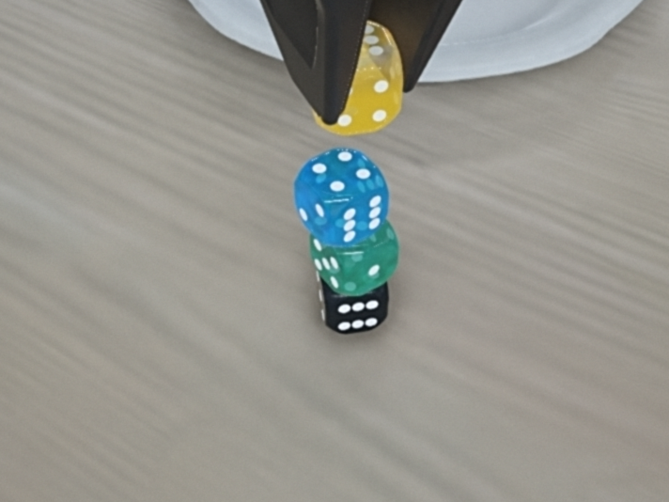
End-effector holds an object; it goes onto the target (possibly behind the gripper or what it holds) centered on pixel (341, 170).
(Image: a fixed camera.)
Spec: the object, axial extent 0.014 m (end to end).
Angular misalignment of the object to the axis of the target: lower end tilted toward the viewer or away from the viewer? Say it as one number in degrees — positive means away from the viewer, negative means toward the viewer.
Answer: 0.2
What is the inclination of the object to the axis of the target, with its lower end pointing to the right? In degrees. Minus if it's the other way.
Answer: -0.5
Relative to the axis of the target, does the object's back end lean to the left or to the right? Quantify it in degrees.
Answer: Right, 0.5 degrees
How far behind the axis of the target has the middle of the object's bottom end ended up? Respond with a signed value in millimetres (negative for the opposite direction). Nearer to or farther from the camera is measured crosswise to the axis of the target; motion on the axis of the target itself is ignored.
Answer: -2
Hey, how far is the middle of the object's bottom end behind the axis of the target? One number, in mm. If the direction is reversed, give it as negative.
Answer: -2
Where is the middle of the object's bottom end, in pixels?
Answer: (351, 111)
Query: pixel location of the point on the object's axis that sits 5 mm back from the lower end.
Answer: (352, 87)
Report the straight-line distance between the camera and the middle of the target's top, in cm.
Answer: 17.0 cm
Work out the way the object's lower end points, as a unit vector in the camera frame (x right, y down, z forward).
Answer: [-0.03, 0.63, 0.78]
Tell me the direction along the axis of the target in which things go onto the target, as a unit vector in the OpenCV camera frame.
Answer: [-0.02, 0.63, 0.77]
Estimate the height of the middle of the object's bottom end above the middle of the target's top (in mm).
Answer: 16 mm
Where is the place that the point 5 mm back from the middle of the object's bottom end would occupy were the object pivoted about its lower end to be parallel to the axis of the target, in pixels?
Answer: (352, 87)
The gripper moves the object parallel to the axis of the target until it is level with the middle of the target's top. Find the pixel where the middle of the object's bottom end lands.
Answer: (350, 177)
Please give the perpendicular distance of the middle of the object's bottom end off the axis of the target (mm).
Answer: 3 mm
